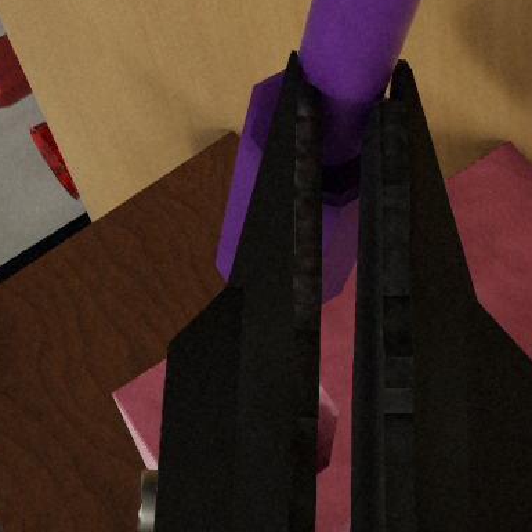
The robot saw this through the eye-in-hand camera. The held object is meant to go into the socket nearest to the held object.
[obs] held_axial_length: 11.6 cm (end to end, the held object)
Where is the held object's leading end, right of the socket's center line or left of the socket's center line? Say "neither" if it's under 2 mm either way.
Right
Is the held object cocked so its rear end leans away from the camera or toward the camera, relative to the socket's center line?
Toward
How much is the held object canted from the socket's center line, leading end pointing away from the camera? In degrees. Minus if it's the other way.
5
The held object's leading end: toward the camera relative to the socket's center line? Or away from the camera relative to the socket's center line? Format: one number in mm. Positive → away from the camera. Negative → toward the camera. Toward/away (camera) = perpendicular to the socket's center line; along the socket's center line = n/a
13.3
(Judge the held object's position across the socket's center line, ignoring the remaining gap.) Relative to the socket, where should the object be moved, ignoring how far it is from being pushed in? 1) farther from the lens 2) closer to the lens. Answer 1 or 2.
2
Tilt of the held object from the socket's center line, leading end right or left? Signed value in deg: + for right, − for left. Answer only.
-9
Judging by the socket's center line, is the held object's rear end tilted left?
No
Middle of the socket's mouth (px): (266, 426)
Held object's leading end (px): (282, 257)
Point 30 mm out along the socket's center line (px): (253, 355)
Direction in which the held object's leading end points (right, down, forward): [-0.17, 0.46, 0.87]
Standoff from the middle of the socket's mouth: 31.2 mm
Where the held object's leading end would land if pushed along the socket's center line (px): (291, 341)
